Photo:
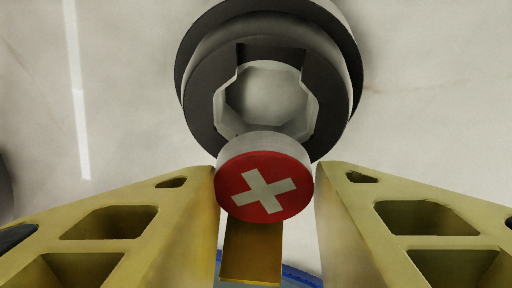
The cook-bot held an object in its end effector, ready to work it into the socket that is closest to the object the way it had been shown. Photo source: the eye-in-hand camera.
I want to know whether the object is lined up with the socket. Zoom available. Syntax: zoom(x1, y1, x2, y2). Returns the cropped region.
zoom(160, 10, 400, 250)
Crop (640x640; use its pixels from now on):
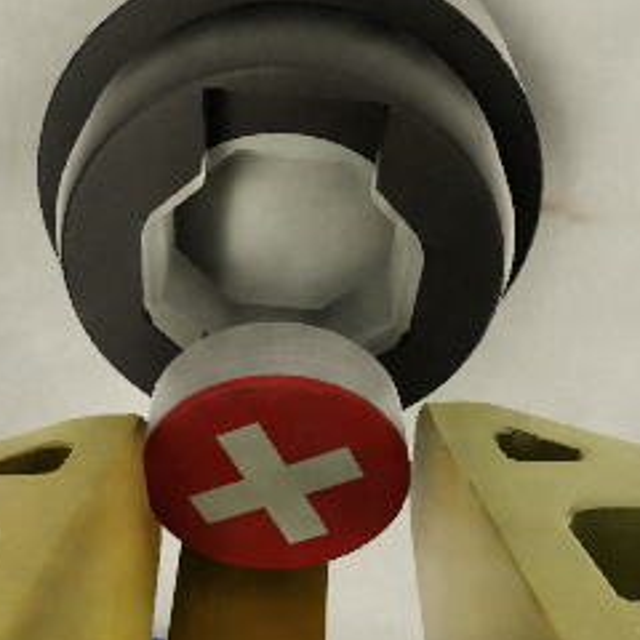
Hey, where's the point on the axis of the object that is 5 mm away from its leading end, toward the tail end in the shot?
(275, 460)
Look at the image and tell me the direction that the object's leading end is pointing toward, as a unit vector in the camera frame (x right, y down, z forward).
[0.02, -0.62, 0.78]
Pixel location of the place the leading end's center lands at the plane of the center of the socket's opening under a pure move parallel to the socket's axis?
(281, 336)
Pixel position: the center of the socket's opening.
(279, 267)
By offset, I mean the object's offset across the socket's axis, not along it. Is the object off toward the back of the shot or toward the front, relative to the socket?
Toward the back
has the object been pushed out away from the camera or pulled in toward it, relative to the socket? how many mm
pushed out away from the camera, 8.2 mm
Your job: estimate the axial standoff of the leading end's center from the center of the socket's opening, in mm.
11.6
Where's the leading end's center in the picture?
(275, 419)
